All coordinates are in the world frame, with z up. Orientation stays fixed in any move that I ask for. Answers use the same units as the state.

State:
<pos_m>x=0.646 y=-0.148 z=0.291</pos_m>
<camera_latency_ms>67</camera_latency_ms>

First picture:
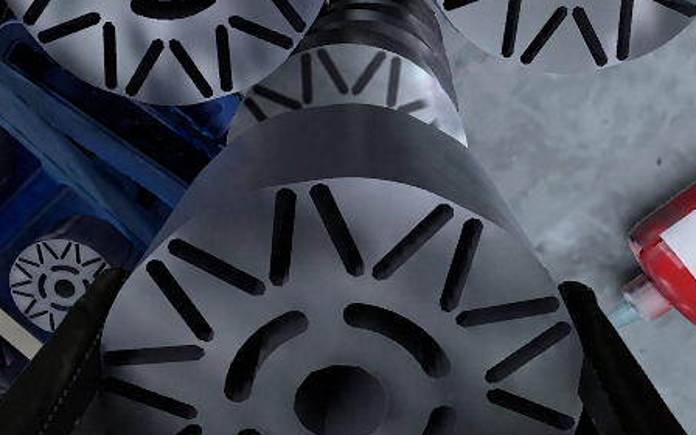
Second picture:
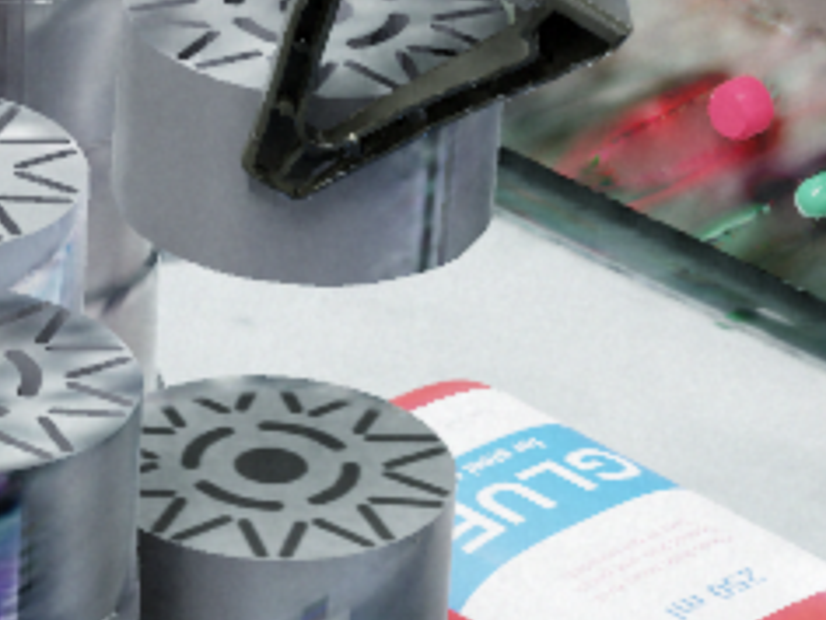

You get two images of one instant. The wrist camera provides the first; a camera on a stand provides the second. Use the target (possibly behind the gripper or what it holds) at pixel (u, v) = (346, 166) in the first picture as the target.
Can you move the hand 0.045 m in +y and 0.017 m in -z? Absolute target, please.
x=0.646 y=-0.103 z=0.274

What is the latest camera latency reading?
67 ms
